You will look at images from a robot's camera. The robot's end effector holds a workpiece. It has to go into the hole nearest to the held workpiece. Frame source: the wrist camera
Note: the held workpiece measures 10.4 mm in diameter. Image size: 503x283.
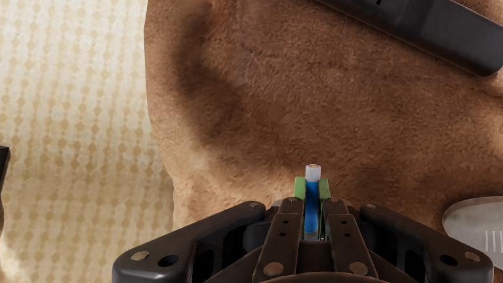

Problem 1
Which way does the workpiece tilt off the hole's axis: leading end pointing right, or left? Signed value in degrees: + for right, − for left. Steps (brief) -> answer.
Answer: Leading end at (309, 230)
30 mm back along its center line: (312, 186)
If it were straight, that would be at (312, 187)
The difference has a component of 0.8 px left
At about 1.45 px/mm, that's 0.8 / 1.45 = 0.6 mm
Its tail end leans asin(0.6 / 30) = 1° that way, so its leading end points right
=> +1
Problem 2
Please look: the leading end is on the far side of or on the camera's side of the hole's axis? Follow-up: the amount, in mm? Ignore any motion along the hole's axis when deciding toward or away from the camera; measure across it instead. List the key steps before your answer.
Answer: Leading end at (309, 230), hole at (309, 234)
Gap along the axis ≈ 1.0 mm
Pushed straight in, it lands at (309, 232)
Its miss has a component of 2.5 px away from the camera
Scale that way ≈ 0.81 px/mm
Offset = 2.5 / 0.81 = 3.1 mm
=> Far side, 3.1 mm
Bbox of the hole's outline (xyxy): [301, 230, 317, 239]
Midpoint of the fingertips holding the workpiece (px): (311, 193)
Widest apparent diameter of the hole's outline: 16 px
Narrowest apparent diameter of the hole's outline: 9 px
